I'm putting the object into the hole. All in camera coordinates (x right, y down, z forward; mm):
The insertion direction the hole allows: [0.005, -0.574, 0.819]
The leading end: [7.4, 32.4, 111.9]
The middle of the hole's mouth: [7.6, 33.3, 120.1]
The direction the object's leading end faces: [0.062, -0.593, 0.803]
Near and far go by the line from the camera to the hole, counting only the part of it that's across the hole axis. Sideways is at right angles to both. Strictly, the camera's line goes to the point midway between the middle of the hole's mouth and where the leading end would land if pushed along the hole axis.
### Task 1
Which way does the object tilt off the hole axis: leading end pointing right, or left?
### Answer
Right
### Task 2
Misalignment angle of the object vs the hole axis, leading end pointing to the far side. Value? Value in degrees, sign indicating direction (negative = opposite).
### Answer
-1.2
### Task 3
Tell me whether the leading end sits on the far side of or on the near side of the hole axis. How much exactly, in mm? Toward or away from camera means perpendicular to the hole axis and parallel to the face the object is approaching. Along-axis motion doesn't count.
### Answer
Near side, 5.4 mm
